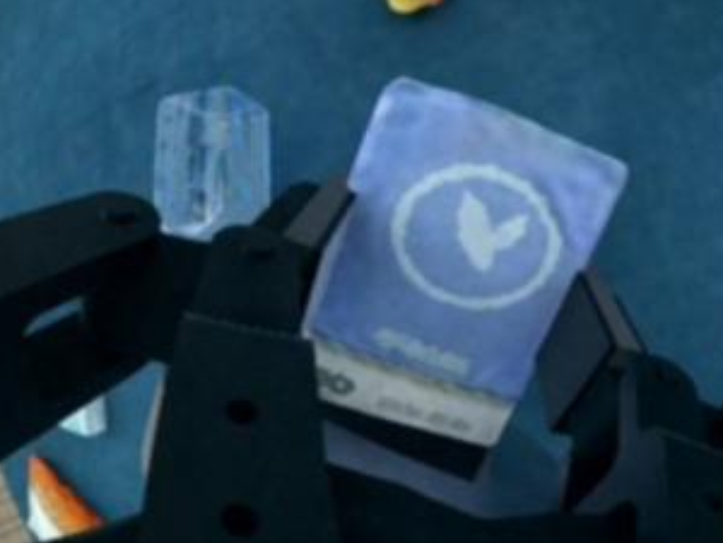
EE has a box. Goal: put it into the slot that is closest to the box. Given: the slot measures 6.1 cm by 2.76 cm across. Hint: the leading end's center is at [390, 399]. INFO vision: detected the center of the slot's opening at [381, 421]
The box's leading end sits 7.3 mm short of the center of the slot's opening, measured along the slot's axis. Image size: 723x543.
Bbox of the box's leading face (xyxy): [287, 345, 490, 448]
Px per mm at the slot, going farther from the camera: 1.5
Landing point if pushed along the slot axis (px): [380, 422]
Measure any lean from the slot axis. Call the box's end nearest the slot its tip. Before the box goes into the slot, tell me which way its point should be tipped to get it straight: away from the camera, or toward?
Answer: Toward
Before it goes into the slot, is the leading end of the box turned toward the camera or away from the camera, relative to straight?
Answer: away
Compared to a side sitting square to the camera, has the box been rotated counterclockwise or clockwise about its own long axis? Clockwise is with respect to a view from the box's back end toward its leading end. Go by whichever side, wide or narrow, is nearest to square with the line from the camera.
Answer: Counterclockwise
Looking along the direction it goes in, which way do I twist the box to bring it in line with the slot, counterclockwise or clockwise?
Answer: Twist it 14° clockwise.
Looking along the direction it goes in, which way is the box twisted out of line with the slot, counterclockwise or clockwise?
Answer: It's twisted 14° counterclockwise out of line.
